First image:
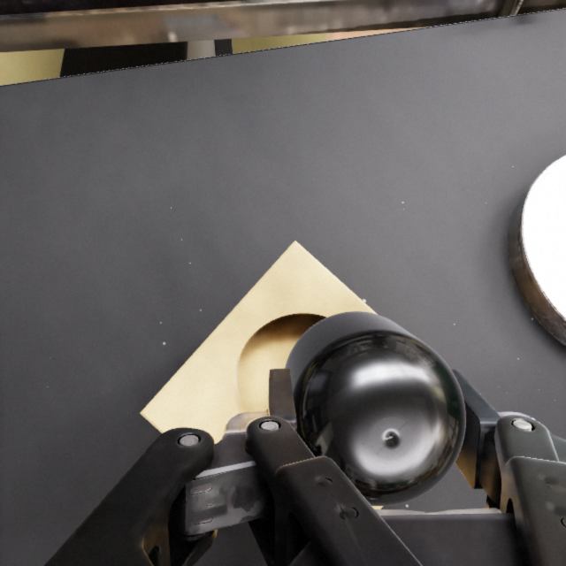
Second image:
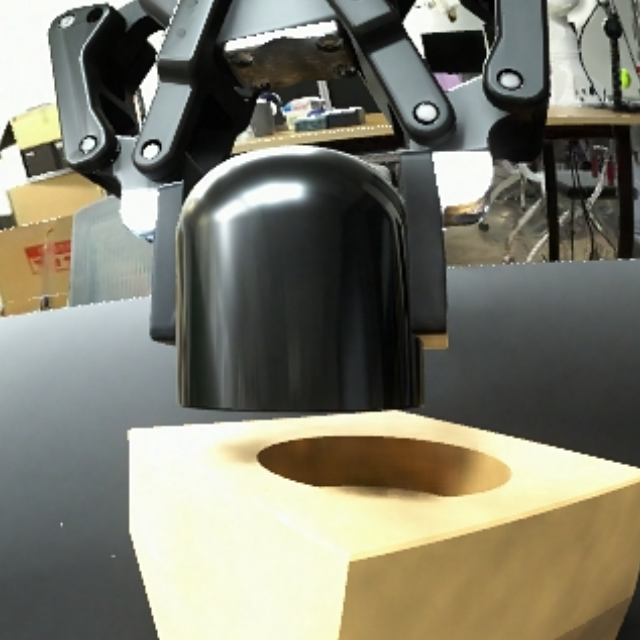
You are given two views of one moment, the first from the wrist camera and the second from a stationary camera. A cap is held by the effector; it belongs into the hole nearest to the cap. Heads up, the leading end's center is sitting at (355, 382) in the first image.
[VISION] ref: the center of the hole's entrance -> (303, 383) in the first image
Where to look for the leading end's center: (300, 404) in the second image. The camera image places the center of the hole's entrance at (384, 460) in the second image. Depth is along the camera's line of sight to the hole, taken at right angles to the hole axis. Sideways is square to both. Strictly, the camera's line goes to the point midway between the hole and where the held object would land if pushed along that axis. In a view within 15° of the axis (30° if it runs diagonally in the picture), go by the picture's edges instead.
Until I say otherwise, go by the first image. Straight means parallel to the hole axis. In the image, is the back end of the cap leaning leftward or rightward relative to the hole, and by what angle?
Rightward, 3°
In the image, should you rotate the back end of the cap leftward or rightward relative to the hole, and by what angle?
Leftward, 3°
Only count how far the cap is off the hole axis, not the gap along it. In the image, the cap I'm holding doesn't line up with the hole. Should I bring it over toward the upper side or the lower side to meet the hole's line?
lower
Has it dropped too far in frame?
No
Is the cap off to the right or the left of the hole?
It's off to the right.
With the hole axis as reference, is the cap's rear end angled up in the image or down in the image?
Down
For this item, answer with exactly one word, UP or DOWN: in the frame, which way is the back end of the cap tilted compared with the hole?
DOWN
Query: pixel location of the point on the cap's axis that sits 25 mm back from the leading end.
(369, 404)
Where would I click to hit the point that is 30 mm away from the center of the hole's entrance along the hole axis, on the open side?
(306, 402)
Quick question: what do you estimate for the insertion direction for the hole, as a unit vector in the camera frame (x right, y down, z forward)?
[0.01, 0.00, 1.00]
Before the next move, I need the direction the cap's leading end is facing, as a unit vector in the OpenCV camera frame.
[-0.03, -0.07, 1.00]
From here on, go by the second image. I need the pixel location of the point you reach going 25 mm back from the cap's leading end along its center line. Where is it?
(297, 285)
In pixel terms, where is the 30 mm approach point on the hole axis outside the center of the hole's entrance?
(390, 314)
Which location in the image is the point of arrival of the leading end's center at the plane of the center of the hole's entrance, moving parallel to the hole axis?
(298, 454)
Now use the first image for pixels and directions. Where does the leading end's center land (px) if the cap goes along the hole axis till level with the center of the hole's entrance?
(351, 376)
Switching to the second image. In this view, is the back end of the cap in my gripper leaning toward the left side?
Yes
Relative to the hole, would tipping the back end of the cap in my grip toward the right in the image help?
Yes
